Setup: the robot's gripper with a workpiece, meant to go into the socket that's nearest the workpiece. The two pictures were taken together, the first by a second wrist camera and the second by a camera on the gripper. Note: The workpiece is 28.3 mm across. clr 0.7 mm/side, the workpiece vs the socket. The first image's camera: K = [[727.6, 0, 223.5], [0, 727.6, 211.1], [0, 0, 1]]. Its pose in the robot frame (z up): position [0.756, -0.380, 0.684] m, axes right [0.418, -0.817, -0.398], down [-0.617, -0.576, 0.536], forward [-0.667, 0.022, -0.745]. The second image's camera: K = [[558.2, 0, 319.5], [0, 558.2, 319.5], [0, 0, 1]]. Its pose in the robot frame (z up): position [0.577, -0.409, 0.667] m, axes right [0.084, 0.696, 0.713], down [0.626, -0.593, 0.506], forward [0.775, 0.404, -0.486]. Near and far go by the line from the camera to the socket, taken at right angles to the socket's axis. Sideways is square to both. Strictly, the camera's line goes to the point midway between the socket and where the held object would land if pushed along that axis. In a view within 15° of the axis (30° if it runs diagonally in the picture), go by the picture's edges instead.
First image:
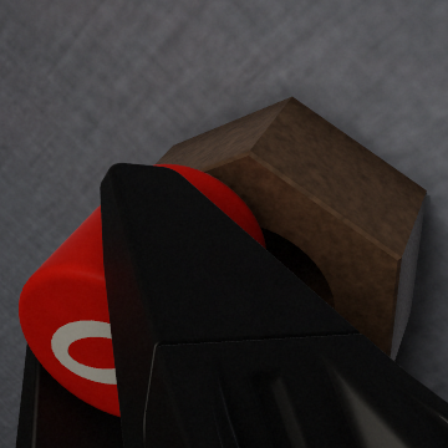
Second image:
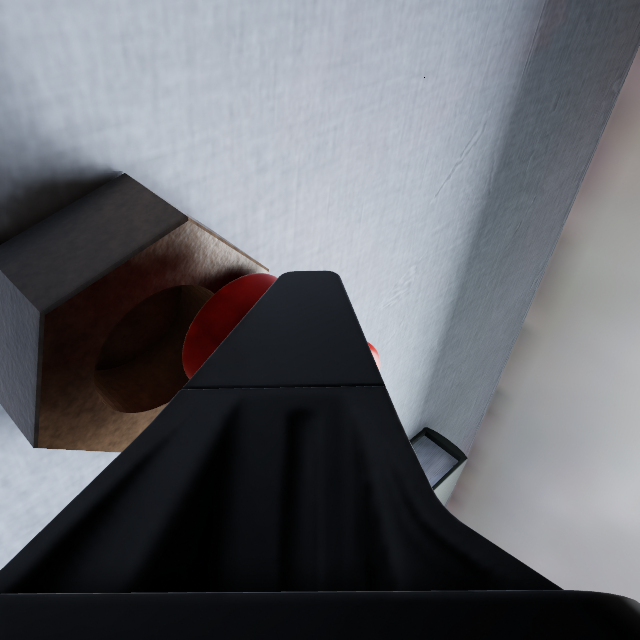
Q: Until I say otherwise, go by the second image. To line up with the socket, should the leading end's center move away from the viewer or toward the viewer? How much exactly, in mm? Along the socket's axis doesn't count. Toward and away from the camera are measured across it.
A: Toward, 9 mm
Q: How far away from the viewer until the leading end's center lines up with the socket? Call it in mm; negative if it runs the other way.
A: -9
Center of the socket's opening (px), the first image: [252, 293]
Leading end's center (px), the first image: [190, 234]
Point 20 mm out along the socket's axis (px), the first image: [205, 373]
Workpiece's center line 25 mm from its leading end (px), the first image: [115, 332]
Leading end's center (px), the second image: [235, 329]
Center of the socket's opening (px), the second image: [165, 351]
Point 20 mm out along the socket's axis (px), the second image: [229, 410]
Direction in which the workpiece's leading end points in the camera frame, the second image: [-0.71, -0.51, 0.49]
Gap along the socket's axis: 2 mm
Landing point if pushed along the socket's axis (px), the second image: [228, 323]
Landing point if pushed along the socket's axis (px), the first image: [196, 226]
